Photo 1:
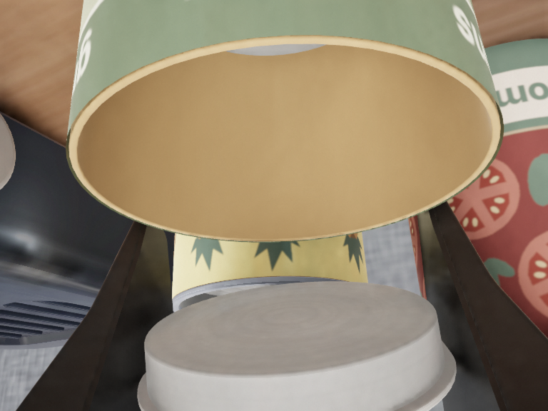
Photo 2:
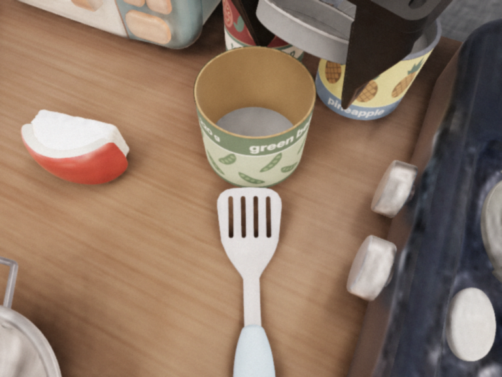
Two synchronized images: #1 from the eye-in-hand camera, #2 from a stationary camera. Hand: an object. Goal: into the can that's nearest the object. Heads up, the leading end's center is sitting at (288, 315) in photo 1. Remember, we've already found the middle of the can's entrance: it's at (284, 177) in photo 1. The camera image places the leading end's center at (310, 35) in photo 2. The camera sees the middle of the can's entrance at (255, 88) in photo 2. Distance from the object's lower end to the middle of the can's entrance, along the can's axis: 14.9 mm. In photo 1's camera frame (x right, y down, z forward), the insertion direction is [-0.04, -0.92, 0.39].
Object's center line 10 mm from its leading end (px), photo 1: (293, 362)
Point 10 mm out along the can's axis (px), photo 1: (287, 238)
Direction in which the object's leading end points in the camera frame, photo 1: [-0.11, -0.99, -0.07]
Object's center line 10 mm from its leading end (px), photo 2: (319, 14)
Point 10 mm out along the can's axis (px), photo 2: (255, 73)
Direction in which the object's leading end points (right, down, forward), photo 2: [-0.33, 0.69, 0.65]
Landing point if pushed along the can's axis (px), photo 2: (305, 59)
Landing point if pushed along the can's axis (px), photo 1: (285, 246)
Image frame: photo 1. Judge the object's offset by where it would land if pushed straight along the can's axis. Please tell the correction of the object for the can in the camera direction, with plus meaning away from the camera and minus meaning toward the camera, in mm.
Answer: -34.8 mm
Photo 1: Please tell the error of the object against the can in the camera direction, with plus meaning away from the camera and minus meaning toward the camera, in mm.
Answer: +34.8 mm
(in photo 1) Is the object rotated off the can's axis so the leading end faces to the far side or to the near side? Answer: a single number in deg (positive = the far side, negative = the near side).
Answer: -27
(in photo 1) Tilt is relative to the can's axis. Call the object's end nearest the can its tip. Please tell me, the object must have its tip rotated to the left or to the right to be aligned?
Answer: To the right.
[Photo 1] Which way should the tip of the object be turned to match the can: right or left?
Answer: Right
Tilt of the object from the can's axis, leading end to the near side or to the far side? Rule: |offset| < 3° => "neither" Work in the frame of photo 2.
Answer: Near side
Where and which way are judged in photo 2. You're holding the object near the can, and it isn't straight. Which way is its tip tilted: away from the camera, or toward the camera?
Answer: toward
